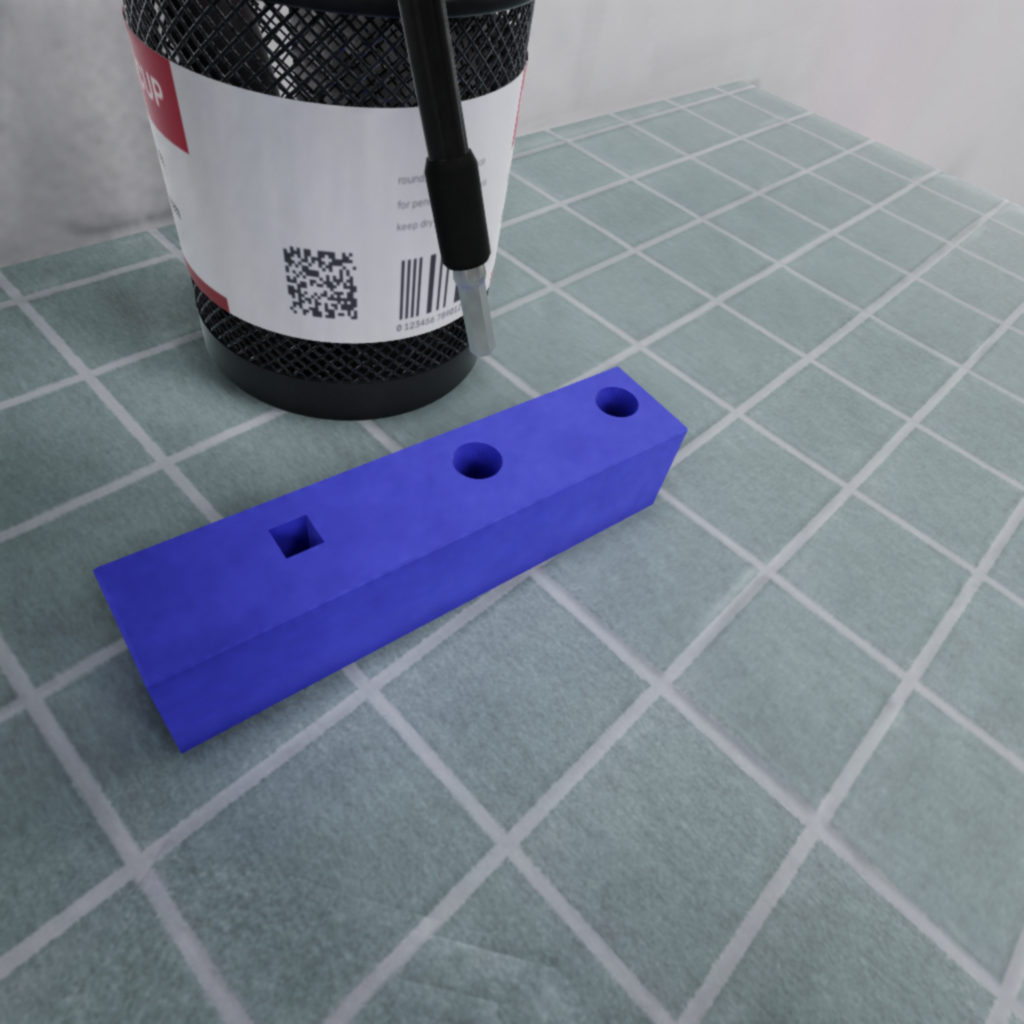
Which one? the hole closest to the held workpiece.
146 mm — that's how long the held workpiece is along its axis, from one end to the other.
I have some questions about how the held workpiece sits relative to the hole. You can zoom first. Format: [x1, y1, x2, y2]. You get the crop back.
[240, 110, 680, 550]
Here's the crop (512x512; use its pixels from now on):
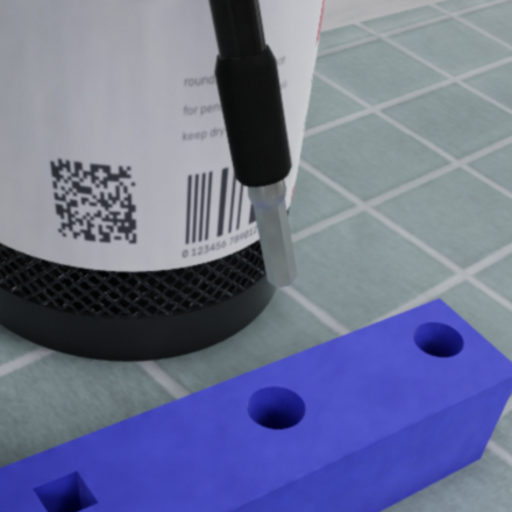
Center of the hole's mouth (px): [276, 407]
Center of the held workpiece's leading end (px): [283, 282]
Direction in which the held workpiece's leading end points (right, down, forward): [0.14, 0.76, 0.64]
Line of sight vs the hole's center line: 44°

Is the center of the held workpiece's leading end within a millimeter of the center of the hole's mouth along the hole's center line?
No
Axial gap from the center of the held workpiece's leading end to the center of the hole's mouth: 30 mm
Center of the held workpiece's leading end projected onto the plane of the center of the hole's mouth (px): [262, 420]

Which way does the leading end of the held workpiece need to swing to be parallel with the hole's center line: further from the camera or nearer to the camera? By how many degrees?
Further, 9°

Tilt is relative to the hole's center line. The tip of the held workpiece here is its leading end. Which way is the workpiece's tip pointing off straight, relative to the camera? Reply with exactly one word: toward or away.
toward

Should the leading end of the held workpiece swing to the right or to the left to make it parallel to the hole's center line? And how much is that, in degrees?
Left, 18°

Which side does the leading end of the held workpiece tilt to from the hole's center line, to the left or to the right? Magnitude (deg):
Right, 18°

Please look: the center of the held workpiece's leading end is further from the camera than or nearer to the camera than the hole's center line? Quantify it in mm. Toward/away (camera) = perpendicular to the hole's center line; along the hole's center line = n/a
Nearer, 4 mm

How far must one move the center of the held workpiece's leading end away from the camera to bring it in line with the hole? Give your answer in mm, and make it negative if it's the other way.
4

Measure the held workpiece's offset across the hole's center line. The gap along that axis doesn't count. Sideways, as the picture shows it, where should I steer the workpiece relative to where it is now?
Further right

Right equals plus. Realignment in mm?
2 mm
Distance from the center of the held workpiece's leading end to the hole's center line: 4 mm
